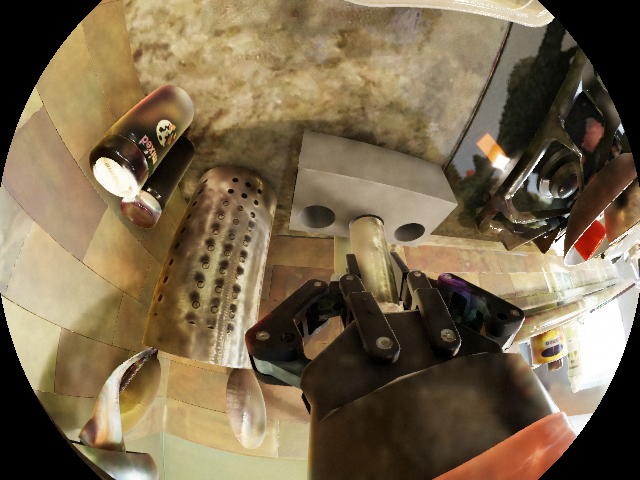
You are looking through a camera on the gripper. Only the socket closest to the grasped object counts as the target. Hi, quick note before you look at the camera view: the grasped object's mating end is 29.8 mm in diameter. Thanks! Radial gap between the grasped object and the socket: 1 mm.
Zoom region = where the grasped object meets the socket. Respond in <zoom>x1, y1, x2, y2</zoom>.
<zoom>270, 170, 430, 330</zoom>
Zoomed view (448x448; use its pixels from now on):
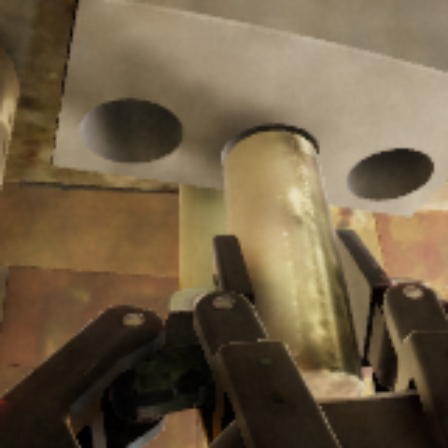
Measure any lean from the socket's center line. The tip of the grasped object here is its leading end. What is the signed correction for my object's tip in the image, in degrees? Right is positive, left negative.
3°
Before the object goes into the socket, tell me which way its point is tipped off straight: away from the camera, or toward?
Away
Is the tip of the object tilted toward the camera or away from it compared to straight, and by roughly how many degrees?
Away from the camera, 10°
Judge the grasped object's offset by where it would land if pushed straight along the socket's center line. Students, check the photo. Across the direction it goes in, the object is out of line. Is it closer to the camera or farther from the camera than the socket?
Closer
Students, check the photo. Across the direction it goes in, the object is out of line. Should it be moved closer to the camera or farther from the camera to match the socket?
Farther
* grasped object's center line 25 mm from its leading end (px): (280, 227)
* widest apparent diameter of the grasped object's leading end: 95 px
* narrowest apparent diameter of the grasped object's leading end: 68 px
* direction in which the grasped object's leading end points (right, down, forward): [0.03, -0.72, 0.69]
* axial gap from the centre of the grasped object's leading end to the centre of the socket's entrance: 7.0 mm
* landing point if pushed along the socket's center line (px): (268, 147)
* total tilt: 11°
